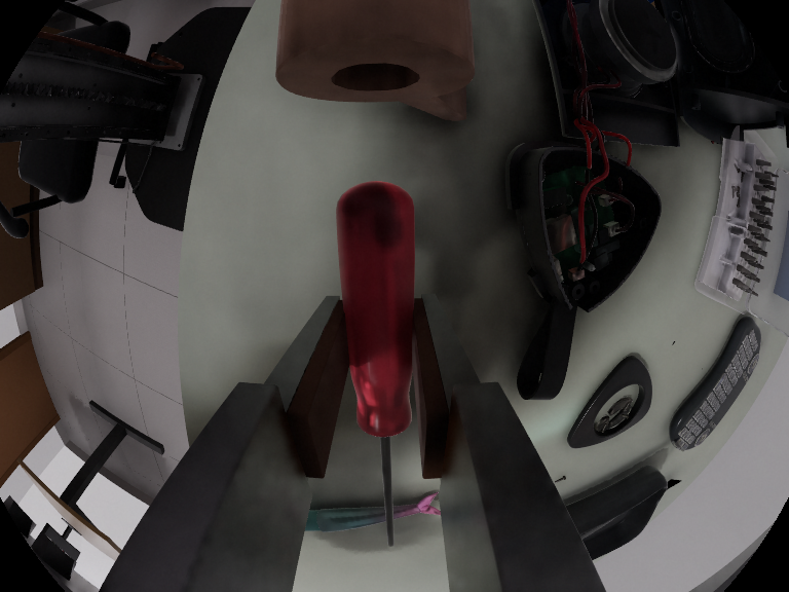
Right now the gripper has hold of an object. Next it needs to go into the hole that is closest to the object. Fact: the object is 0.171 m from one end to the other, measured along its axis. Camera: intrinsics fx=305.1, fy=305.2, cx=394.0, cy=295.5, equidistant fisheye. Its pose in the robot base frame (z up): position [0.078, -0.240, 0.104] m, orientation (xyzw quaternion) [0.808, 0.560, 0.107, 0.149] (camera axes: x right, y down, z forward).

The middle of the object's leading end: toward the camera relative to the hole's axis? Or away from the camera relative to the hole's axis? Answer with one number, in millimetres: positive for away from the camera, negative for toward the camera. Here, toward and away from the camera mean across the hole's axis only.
-2.2
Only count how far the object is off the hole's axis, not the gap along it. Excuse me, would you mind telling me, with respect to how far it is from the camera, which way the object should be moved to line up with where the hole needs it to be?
Farther from the camera
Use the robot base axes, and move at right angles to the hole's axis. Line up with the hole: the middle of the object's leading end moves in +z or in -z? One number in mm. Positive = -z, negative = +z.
2.3
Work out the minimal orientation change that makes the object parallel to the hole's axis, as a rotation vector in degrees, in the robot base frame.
[0, 1, 0]
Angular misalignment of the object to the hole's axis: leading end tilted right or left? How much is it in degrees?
0°
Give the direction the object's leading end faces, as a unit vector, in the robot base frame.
[-0.94, 0.34, -0.01]
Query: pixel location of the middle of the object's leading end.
(374,181)
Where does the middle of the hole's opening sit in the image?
(375,78)
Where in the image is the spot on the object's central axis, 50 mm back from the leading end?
(381,372)
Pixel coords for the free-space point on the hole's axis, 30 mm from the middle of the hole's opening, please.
(376,201)
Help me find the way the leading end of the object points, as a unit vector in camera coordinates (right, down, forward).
[-0.02, -0.94, -0.35]
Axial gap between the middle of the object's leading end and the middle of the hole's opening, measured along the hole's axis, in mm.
25.3 mm
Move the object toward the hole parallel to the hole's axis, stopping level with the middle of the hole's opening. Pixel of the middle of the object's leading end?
(373,75)
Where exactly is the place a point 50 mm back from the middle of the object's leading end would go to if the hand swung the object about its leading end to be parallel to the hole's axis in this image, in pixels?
(380,371)
